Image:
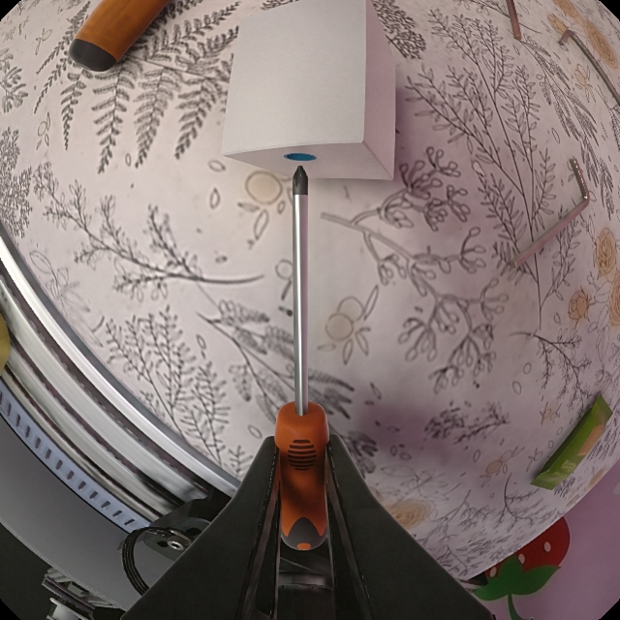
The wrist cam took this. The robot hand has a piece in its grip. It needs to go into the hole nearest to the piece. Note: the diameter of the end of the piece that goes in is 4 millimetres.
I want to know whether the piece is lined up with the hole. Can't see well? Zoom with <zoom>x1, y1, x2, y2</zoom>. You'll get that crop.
<zoom>260, 120, 410, 270</zoom>
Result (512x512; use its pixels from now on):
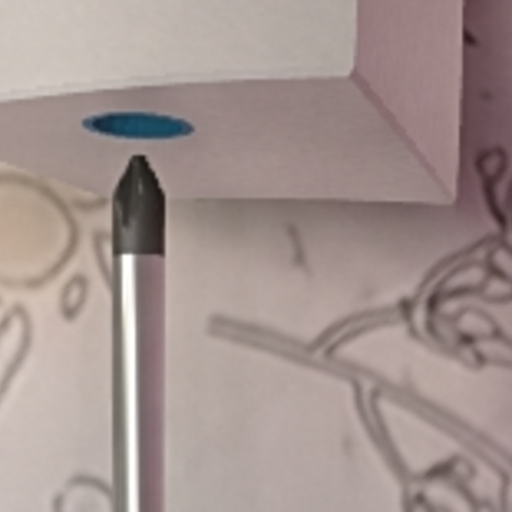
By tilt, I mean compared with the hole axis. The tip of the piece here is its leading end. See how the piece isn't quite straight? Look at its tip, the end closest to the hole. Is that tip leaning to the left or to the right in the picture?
Left
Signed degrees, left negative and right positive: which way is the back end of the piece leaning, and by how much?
+3°
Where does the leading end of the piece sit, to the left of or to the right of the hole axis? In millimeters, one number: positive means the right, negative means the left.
0.2
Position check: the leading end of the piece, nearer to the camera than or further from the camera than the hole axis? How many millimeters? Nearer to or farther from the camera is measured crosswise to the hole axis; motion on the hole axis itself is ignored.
further, 3.3 mm
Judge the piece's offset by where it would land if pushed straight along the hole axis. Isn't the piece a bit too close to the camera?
No
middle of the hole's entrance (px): [137, 126]
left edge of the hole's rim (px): [91, 124]
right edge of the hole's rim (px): [184, 129]
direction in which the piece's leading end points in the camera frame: [0.01, -0.95, -0.30]
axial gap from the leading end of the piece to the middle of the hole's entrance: 1.5 mm
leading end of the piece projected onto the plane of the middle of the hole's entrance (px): [140, 137]
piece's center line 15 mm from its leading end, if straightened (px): [126, 353]
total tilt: 4°
